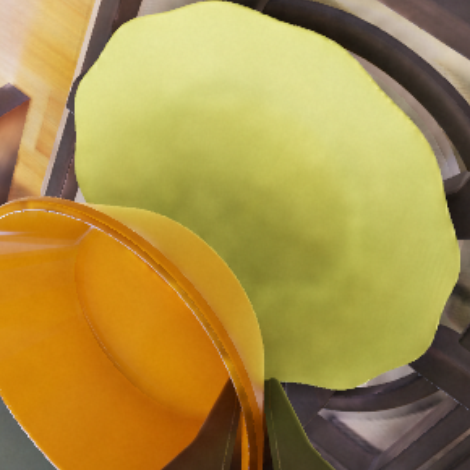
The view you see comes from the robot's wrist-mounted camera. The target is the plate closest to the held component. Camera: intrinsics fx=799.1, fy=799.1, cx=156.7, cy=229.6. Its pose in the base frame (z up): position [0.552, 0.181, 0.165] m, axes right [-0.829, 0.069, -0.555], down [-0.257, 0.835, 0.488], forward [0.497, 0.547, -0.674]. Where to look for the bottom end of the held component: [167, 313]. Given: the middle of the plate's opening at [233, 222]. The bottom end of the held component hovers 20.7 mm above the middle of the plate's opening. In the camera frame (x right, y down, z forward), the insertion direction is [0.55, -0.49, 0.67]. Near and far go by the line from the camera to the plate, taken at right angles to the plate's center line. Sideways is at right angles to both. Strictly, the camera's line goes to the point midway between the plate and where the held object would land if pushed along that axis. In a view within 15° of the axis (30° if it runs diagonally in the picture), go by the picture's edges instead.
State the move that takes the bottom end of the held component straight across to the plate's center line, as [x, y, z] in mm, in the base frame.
[-6.2, -15.0, 0.0]

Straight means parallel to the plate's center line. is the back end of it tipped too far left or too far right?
left

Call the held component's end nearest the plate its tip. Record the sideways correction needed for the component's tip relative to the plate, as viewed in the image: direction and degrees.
Left, 4°

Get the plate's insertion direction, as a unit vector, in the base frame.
[0.00, 0.00, -1.00]

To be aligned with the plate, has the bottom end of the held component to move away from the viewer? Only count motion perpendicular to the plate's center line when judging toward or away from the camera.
No

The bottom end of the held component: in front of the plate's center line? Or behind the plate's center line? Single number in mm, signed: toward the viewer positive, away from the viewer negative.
-15.7
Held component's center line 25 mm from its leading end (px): [96, 373]
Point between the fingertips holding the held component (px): [254, 405]
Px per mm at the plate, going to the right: 4.3
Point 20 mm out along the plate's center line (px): [188, 266]
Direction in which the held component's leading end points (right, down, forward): [0.60, -0.44, 0.67]
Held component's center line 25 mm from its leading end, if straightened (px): [101, 379]
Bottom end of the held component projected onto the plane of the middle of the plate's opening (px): [212, 266]
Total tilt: 4°
